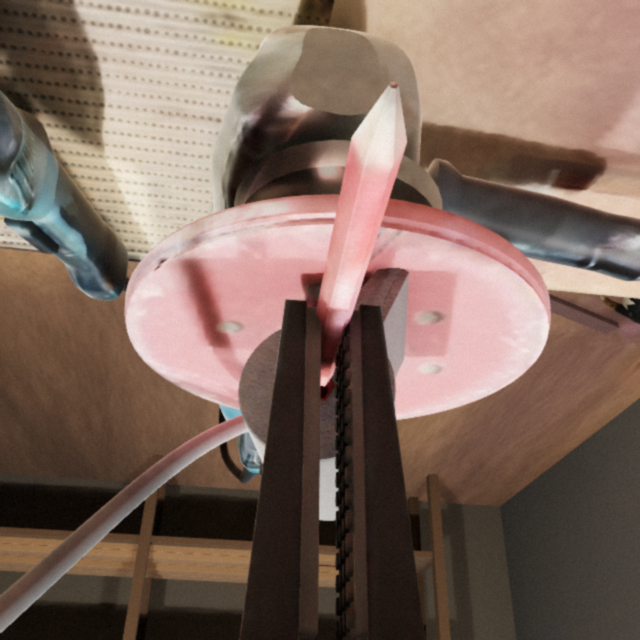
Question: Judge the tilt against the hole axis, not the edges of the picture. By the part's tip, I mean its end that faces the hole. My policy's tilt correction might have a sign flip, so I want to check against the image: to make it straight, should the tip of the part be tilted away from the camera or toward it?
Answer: The tip should be tilted toward the camera.
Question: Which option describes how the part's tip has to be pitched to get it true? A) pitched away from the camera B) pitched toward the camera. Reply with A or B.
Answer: B
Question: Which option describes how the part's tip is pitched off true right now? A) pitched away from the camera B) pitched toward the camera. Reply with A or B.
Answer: A
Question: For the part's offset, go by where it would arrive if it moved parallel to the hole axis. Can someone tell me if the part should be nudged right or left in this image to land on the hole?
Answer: It should be nudged left.
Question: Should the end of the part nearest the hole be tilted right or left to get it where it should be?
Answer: right
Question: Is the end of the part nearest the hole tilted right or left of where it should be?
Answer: left
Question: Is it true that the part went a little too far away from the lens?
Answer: Yes
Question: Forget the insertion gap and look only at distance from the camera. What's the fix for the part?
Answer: Move it toward the camera.
